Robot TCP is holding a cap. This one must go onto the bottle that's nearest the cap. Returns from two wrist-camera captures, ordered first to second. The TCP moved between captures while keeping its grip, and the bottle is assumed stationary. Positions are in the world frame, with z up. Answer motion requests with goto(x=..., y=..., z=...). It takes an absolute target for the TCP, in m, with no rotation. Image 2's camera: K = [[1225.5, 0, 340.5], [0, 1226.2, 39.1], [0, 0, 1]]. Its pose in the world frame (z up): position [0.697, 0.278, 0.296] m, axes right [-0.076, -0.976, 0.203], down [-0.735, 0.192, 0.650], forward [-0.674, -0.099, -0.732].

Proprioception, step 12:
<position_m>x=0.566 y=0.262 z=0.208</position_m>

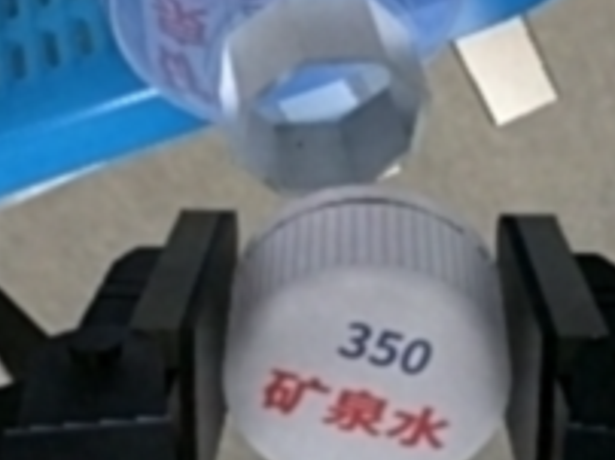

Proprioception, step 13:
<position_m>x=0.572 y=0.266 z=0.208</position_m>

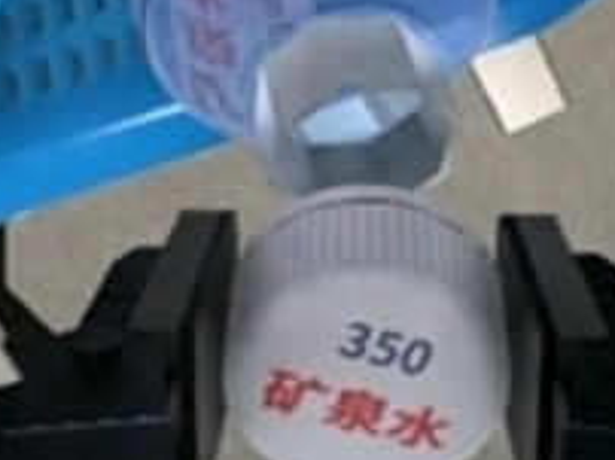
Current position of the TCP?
x=0.572 y=0.266 z=0.208
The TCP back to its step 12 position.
goto(x=0.566, y=0.262, z=0.208)
